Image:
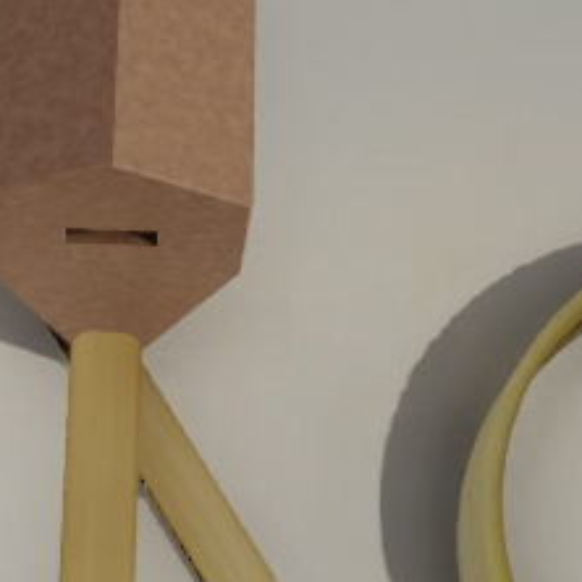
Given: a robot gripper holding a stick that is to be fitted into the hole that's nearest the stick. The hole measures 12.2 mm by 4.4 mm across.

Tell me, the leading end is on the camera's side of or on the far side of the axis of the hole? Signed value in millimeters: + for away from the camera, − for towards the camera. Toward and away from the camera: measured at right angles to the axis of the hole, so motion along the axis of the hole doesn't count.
5.3
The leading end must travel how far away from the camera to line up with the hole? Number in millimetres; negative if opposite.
-5.3
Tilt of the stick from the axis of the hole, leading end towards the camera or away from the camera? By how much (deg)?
0°
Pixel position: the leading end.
[106, 334]
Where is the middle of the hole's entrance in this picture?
[110, 237]
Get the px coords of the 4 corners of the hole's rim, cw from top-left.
[64, 228], [158, 231], [157, 246], [64, 243]
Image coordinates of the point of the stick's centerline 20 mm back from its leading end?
[100, 479]
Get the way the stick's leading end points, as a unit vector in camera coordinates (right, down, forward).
[0.06, -0.93, 0.37]
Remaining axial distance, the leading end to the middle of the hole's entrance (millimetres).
11.5 mm
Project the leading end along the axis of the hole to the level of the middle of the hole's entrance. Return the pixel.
[110, 254]
